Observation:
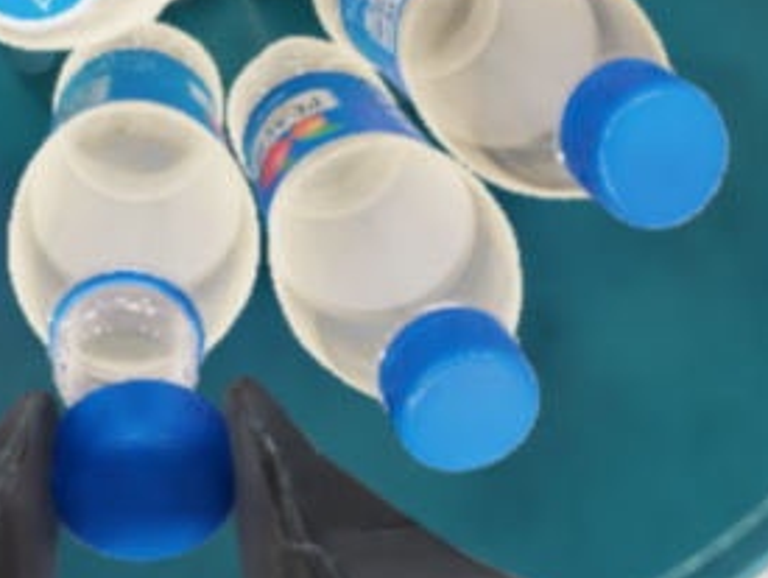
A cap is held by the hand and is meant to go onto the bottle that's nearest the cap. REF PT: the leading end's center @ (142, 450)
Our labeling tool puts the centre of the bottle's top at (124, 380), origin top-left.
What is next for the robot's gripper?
Swing the cap's rear end 3.8 degrees to the near side, pivoting on its leading end. Move the cap 0.004 m left and 0.002 m to the near side. Then guide it straight on.
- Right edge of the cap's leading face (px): (231, 451)
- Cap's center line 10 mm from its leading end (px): (143, 491)
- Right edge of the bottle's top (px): (192, 382)
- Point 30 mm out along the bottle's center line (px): (119, 484)
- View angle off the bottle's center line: 32.9 degrees
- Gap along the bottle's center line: 0.018 m
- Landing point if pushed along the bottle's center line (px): (143, 391)
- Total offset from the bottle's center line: 0.004 m
